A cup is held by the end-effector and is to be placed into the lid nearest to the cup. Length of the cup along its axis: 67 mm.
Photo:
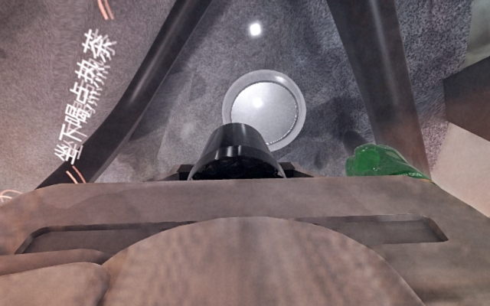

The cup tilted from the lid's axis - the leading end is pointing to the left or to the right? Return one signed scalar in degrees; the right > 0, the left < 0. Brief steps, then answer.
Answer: Leading end at (235, 149)
30 mm back along its center line: (236, 168)
If it were straight, that would be at (235, 168)
The difference has a component of 0.8 px to the right
At about 1.33 px/mm, that's 0.8 / 1.33 = 0.6 mm
Its rear end leans asin(0.6 / 30) = 1° that way, so its leading end points to the left
Answer: -1
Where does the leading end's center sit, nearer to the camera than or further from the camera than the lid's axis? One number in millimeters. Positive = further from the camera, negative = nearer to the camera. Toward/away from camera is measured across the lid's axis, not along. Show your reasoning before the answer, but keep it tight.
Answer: Leading end at (235, 149), lid at (264, 116)
Gap along the axis ≈ 4.1 mm
Pushed straight in, it lands at (235, 147)
Its miss has a component of 26.5 px further from the camera
Scale that way ≈ 1.06 px/mm
Offset = 26.5 / 1.06 = 25.0 mm
Answer: 25.0
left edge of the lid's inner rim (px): (228, 121)
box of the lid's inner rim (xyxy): [228, 79, 300, 148]
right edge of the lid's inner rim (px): (300, 112)
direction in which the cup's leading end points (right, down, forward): [-0.05, -0.49, 0.87]
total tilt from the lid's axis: 1°
